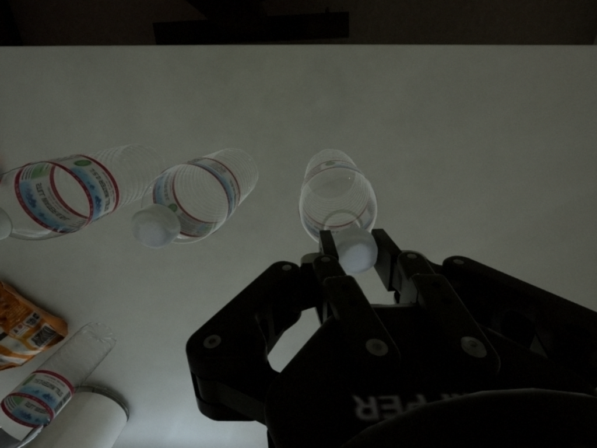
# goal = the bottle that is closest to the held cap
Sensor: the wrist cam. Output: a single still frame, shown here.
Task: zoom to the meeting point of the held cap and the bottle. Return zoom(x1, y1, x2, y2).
zoom(300, 180, 400, 280)
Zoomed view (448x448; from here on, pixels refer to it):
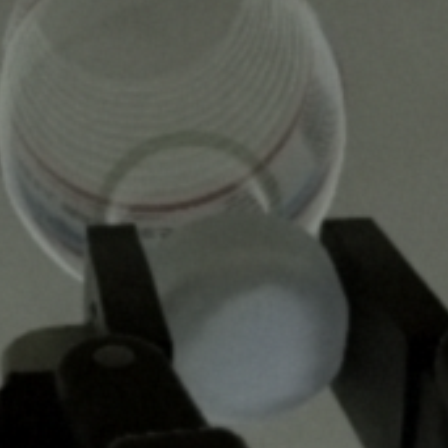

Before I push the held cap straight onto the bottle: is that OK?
Not yet. Tilt the held cap's tail end 8° to the near side, pivoting on its leading end. Shift the held cap 3.3 mm left and 6.5 mm to the near side. Then push it straight on.
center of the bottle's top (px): (194, 251)
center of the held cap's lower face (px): (231, 296)
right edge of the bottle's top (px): (275, 231)
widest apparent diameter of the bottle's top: 164 px
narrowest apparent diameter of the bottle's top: 145 px
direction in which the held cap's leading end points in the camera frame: [-0.01, -0.50, 0.86]
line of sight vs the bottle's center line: 26°
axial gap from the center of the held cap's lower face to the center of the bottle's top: 3.3 mm
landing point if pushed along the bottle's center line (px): (228, 286)
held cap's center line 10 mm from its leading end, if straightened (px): (241, 332)
